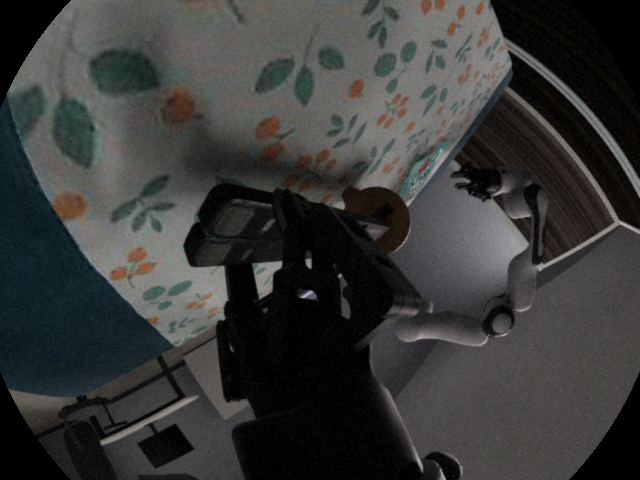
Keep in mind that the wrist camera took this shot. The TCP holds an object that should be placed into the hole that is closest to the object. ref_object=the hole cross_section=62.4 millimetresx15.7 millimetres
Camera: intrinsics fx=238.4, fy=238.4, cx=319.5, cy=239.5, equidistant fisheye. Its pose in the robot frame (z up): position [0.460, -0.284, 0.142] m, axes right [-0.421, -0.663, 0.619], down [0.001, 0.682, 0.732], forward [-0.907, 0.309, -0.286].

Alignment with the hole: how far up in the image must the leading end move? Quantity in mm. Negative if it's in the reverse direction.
24.8
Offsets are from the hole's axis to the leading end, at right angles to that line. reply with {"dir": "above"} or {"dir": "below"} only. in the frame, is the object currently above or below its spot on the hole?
{"dir": "below"}
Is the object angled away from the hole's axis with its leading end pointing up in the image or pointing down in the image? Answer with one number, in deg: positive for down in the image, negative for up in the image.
1
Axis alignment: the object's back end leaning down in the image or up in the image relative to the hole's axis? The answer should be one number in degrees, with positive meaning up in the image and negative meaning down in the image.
1
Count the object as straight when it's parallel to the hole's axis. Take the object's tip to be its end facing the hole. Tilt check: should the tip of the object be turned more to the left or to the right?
left
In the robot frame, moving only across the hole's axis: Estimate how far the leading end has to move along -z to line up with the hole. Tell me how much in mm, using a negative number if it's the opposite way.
16.9
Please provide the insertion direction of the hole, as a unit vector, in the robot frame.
[-1.00, 0.00, 0.00]
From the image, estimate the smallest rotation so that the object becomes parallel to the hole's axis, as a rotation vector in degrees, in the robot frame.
[0, -7, -6]
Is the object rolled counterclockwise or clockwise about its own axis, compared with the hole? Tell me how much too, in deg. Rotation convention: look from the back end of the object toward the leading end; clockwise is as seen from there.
2 deg clockwise
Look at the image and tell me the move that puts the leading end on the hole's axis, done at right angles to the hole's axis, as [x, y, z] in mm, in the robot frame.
[0.0, -18.3, -16.9]
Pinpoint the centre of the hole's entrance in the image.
(374,221)
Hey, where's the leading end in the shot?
(373,237)
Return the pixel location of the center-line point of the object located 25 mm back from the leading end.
(366,237)
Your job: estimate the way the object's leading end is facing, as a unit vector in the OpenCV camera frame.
[0.56, 0.01, 0.83]
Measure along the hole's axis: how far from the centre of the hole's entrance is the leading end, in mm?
Can't tell exactly when looking along the axis: about 0 to 11 mm. A side view would help.
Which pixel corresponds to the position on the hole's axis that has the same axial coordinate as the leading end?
(374,221)
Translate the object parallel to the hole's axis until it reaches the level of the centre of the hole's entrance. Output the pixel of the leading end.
(373,237)
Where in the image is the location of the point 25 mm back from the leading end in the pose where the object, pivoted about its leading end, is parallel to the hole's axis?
(369,237)
